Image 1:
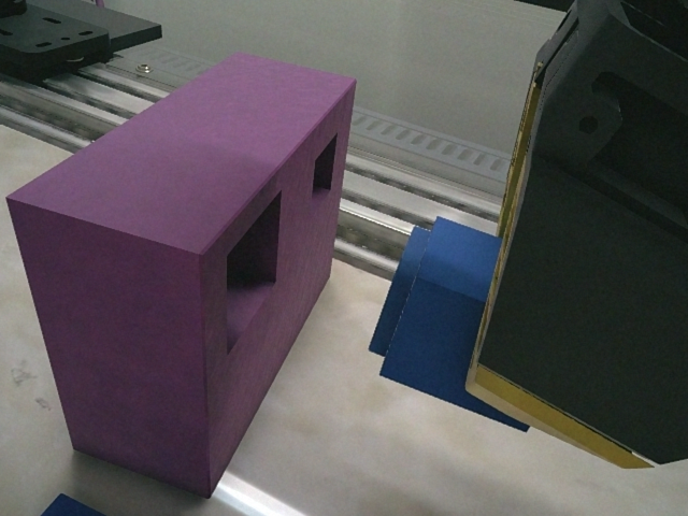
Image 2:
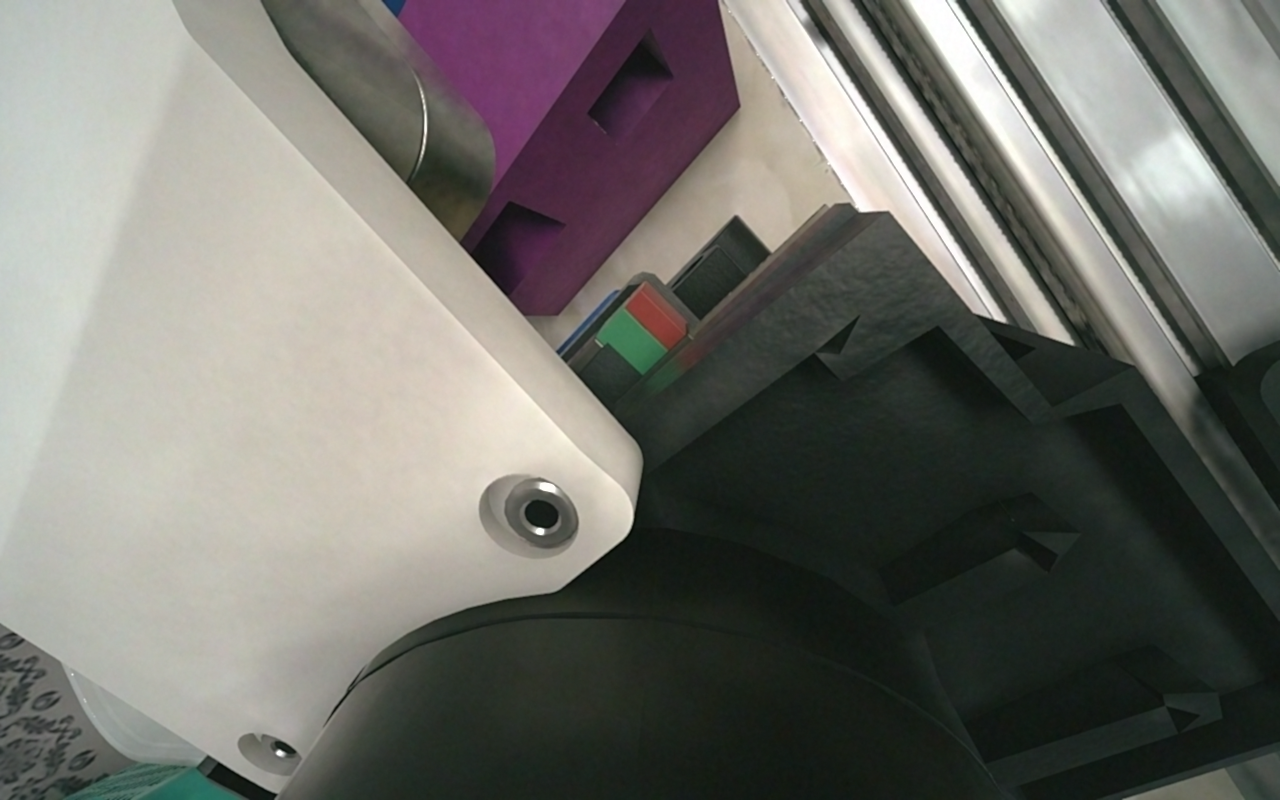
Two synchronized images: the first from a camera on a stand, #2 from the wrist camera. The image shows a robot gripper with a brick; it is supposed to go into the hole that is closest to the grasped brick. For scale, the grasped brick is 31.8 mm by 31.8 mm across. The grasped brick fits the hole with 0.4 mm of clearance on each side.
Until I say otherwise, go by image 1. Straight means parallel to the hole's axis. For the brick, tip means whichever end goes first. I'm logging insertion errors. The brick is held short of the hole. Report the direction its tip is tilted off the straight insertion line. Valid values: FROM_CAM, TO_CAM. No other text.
TO_CAM
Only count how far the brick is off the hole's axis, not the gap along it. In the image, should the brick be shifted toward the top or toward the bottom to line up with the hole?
Toward the bottom
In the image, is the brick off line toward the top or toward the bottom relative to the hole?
Toward the top
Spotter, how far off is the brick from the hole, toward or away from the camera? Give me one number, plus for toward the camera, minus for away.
-4 mm
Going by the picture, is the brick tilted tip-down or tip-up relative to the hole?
tip-up
